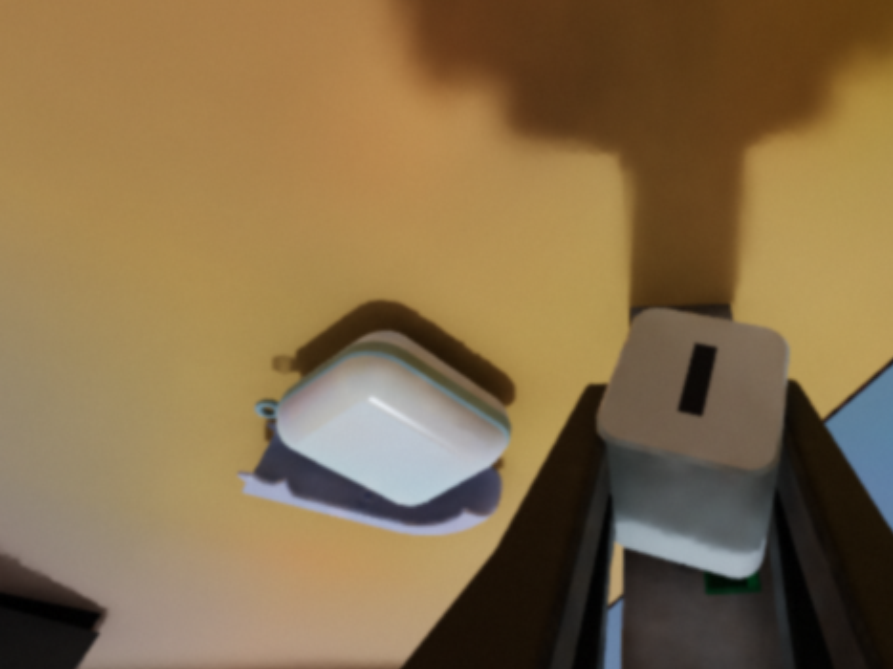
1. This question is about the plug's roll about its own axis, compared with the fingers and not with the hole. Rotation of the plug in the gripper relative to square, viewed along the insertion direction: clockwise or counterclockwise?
Clockwise
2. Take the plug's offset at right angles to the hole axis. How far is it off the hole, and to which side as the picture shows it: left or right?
6.6 mm to the left
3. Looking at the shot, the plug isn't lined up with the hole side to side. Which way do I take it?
Right
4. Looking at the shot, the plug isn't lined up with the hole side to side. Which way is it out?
Left
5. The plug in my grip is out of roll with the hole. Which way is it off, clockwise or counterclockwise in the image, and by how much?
Clockwise, by 17°.
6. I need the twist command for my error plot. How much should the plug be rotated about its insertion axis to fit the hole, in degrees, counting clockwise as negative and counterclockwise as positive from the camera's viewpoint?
17°
